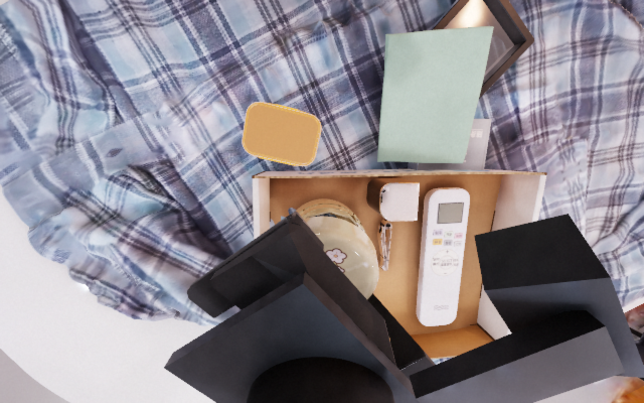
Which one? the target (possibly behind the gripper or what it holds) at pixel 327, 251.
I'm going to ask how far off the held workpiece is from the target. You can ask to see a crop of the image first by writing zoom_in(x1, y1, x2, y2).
zoom_in(210, 150, 410, 350)
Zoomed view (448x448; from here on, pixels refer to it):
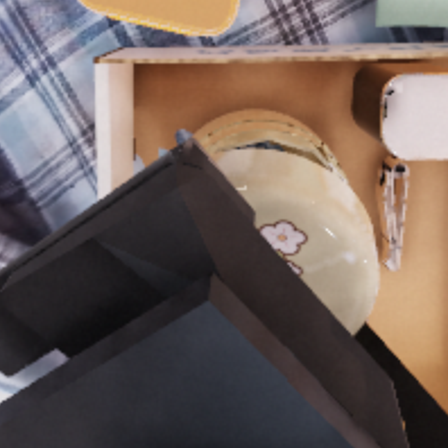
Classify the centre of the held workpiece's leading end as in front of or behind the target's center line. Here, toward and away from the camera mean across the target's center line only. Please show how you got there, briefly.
Leading end at [258, 246], target at [263, 228]
Gap along the axis ≈ 18.9 mm
Pushed straight on, it lands at [253, 223]
Its miss has a component of 7.8 px toward the viewer
Scale that way ≈ 2.54 px/mm
Offset = 7.8 / 2.54 = 3.1 mm
So: In front
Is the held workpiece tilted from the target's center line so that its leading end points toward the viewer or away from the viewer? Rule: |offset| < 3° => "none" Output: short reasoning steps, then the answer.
Leading end at [258, 246]
10 mm back along its center line: [255, 268]
If it were straight, that would be at [261, 261]
The difference has a component of 5.7 px away from the viewer
At about 2.92 px/mm, that's 5.7 / 2.92 = 2.0 mm
Its tail end leans asin(2.0 / 10) = 12° that way, so its leading end points toward the viewer
So: Toward
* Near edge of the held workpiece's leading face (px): [228, 150]
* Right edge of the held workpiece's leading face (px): [374, 235]
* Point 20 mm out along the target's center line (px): [270, 254]
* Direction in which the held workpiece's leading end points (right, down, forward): [0.10, -0.45, 0.89]
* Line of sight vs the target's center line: 25°
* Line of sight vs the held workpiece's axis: 41°
